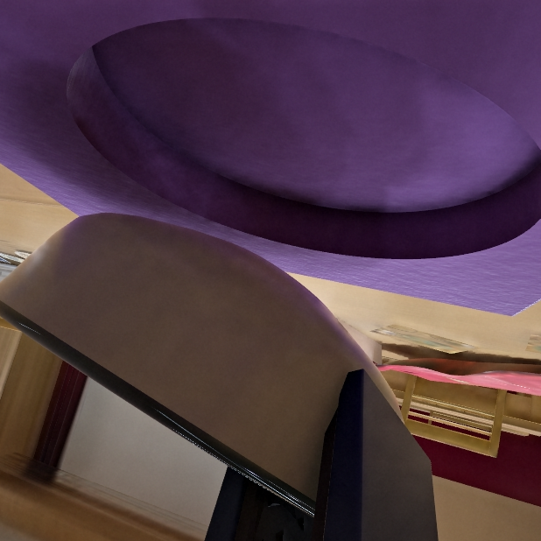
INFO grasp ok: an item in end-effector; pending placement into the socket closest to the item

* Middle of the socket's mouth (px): [296, 184]
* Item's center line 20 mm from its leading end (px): [212, 365]
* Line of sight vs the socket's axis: 68°
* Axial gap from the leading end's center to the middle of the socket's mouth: 17.1 mm
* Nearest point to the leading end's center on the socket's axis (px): [275, 270]
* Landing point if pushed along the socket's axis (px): [275, 223]
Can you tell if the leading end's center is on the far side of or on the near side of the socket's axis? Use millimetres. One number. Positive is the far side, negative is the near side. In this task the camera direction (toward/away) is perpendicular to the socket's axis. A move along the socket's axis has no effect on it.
26.9
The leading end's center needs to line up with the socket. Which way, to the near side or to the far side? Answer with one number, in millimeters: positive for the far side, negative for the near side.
-26.9
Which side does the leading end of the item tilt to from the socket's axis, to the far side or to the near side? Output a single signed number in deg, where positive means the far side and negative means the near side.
7
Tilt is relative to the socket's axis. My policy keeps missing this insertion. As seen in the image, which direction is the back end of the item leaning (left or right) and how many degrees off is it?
Left, 17 degrees
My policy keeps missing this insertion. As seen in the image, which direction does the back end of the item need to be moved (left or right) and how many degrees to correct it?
Right, 17 degrees
